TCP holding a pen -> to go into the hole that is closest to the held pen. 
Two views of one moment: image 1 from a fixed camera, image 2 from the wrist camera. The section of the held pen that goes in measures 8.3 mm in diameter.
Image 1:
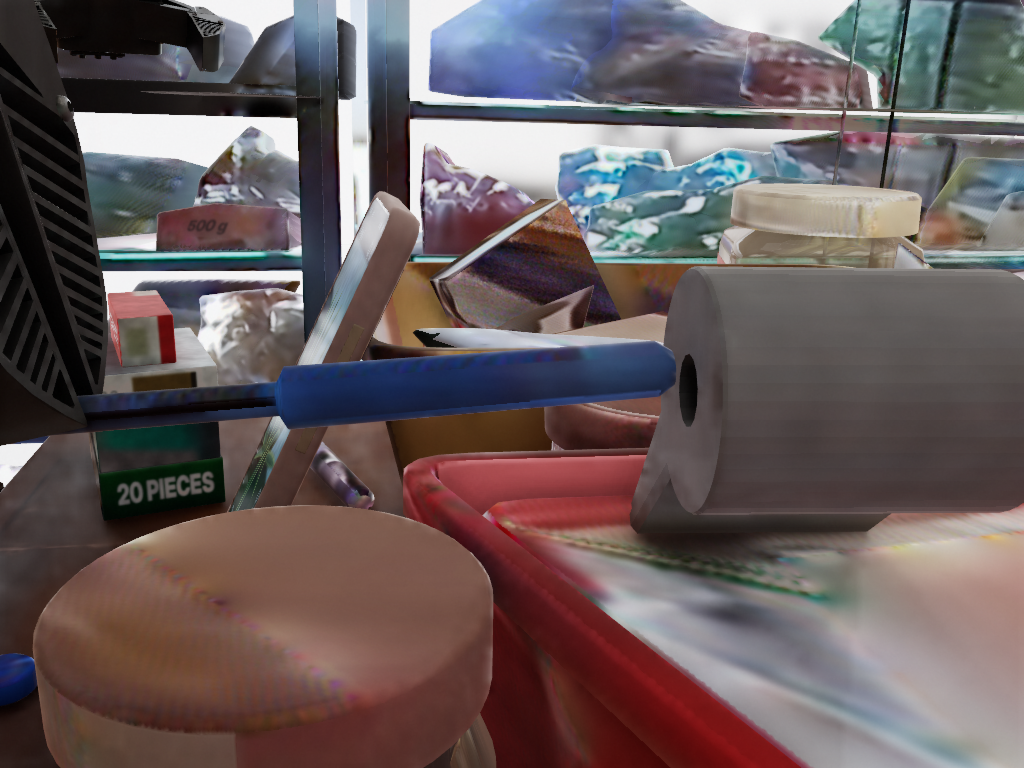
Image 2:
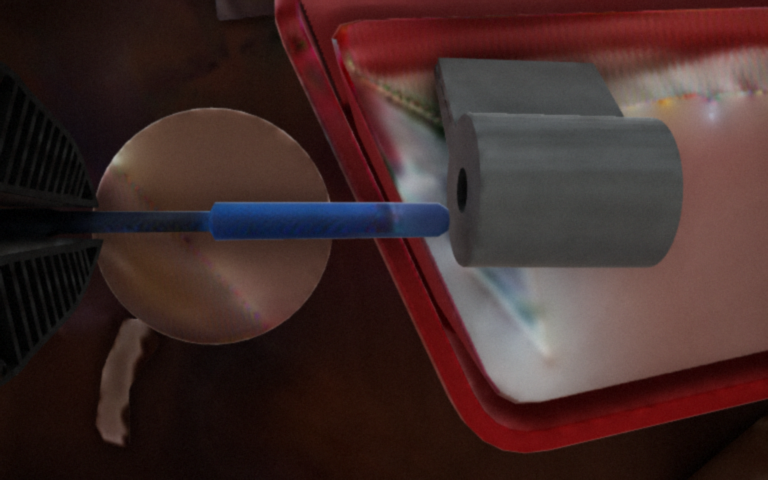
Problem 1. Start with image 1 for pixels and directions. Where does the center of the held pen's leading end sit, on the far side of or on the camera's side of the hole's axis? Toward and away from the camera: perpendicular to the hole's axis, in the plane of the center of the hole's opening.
camera's side
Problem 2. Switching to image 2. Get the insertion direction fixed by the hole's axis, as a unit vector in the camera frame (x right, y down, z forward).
[0.99, 0.01, 0.12]
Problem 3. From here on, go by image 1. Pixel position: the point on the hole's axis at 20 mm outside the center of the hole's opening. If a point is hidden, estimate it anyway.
(554, 390)
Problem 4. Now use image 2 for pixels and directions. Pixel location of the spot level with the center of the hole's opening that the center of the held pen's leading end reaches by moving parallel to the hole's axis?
(466, 220)
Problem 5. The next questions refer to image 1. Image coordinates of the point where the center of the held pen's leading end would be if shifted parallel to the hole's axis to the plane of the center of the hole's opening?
(703, 367)
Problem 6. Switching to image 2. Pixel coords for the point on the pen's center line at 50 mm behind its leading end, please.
(230, 221)
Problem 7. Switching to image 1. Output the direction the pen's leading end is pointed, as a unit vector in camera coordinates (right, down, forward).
[1.00, -0.08, 0.06]
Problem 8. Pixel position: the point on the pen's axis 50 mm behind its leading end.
(311, 396)
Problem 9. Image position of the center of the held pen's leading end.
(672, 367)
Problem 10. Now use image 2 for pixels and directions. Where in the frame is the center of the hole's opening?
(462, 190)
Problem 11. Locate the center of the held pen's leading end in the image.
(448, 219)
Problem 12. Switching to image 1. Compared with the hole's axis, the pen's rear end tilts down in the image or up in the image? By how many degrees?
down, 4.6 deg
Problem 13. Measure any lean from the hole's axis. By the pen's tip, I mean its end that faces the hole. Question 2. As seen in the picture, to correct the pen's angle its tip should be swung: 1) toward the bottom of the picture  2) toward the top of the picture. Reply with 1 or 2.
1
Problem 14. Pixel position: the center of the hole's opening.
(688, 390)
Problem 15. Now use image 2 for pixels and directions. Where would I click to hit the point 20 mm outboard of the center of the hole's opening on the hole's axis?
(378, 189)
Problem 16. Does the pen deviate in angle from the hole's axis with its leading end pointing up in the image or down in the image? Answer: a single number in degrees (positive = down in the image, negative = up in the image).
-1.1
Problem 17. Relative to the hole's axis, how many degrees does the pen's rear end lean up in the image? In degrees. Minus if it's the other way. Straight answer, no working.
-1.1
